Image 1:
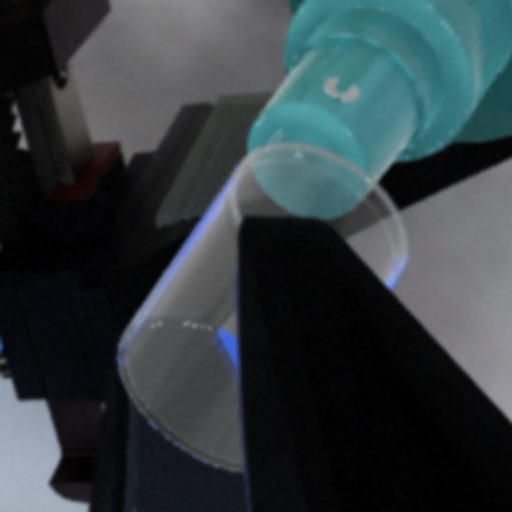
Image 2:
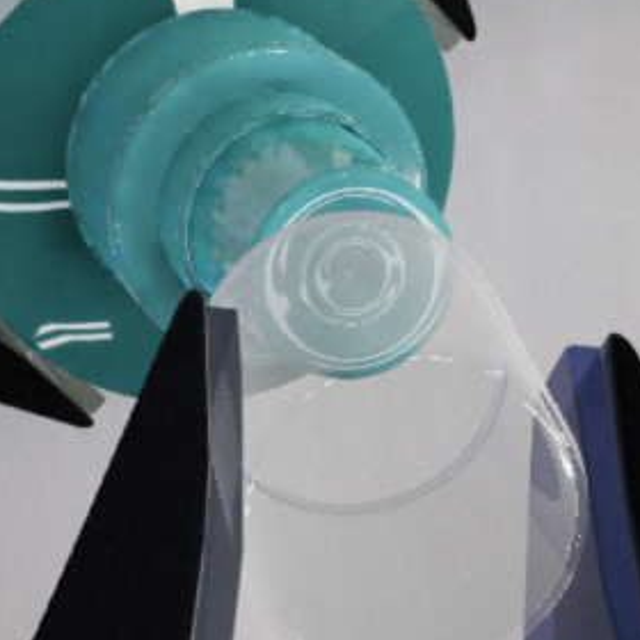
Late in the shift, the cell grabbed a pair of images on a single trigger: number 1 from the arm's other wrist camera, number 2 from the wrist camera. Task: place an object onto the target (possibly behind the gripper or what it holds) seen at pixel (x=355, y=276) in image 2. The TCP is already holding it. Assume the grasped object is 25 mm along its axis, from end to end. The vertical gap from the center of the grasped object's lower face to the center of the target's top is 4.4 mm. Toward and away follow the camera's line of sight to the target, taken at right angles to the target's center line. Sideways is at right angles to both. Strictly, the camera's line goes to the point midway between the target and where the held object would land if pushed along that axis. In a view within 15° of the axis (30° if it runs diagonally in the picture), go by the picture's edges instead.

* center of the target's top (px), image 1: (305, 164)
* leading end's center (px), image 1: (317, 220)
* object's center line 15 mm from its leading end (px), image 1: (254, 321)
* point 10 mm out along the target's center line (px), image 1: (267, 214)
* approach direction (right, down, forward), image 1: [0.39, -0.37, 0.85]
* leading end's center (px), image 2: (352, 364)
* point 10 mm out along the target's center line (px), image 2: (398, 315)
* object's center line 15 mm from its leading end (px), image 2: (386, 450)
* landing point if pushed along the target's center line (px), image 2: (335, 345)
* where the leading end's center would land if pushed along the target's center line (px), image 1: (332, 198)
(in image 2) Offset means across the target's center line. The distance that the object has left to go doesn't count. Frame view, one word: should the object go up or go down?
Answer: up
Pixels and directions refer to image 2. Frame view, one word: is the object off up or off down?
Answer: down
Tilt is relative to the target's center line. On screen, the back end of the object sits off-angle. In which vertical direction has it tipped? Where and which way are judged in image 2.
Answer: Down
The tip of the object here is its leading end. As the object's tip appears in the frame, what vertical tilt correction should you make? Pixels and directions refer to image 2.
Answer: Tip tilted down
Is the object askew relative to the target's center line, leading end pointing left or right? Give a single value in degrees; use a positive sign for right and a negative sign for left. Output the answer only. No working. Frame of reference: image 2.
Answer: +8
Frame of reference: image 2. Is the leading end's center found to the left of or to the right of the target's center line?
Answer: left
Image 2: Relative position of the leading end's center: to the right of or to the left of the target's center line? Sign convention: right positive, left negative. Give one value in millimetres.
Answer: -1.4
